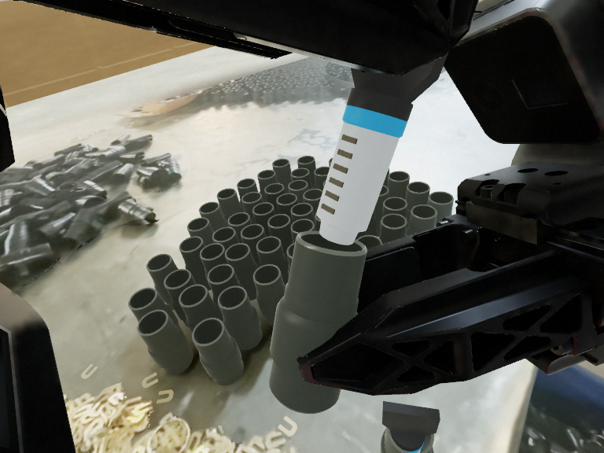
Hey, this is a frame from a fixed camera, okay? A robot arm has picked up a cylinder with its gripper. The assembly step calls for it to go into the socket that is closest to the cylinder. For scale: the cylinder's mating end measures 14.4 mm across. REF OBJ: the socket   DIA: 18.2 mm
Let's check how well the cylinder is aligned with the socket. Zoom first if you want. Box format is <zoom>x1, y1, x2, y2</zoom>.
<zoom>190, 60, 450, 320</zoom>
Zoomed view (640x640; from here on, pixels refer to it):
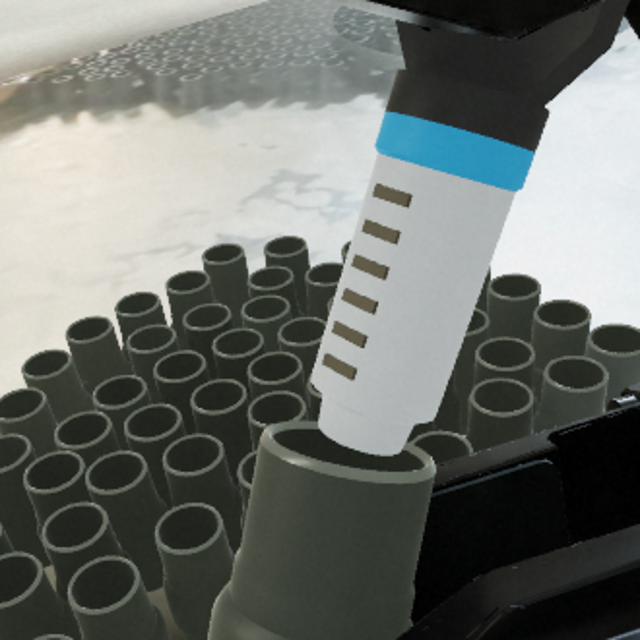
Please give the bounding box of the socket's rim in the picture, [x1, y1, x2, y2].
[271, 423, 426, 470]
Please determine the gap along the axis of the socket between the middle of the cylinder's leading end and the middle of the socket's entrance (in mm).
2.0 mm
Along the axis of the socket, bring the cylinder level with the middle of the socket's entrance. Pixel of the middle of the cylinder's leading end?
(357, 451)
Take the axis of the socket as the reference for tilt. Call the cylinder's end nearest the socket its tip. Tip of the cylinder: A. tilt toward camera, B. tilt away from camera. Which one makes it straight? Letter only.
A
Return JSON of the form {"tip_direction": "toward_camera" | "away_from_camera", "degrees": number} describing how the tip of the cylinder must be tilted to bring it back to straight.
{"tip_direction": "toward_camera", "degrees": 6.3}
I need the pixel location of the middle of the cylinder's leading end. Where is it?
(360, 435)
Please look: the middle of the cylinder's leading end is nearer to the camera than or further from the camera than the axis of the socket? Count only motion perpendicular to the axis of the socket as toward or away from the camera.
nearer
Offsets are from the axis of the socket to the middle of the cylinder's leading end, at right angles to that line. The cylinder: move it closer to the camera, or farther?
Farther
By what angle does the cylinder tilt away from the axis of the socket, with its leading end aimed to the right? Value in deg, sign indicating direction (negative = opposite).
-6.9
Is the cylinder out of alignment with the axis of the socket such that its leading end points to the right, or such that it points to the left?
left
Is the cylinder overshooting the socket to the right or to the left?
right
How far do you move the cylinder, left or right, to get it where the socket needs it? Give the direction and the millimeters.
1.1 mm left
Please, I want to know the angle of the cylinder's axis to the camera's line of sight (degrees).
70.7 deg
